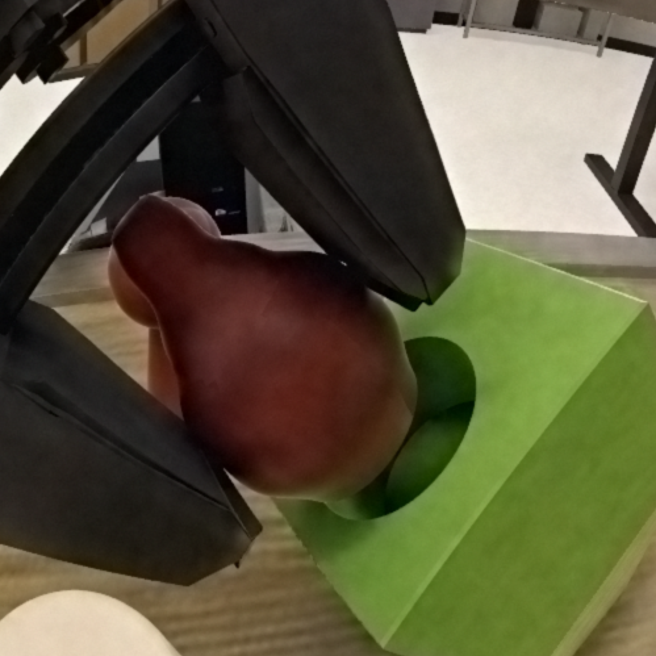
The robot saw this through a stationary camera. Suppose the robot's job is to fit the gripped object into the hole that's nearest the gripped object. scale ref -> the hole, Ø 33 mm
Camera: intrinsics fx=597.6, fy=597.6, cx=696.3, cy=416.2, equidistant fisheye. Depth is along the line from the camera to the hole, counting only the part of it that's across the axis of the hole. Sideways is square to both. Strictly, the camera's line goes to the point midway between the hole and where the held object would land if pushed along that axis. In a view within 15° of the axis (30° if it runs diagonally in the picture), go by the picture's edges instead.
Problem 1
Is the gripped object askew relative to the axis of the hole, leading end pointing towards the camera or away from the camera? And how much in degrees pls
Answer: towards, 1 degree
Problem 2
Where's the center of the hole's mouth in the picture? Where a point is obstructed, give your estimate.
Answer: (388, 421)
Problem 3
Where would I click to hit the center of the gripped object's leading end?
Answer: (351, 424)
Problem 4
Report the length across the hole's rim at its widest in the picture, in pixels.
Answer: 208 px
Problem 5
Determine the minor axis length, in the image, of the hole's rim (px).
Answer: 129 px
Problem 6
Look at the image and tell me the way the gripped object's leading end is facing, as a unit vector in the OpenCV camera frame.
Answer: [0.24, 0.51, 0.83]
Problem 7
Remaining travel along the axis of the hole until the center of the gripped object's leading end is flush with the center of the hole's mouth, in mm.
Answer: 5 mm
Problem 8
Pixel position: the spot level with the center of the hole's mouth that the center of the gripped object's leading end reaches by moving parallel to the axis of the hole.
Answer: (373, 442)
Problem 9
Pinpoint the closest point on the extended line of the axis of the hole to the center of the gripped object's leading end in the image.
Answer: (367, 403)
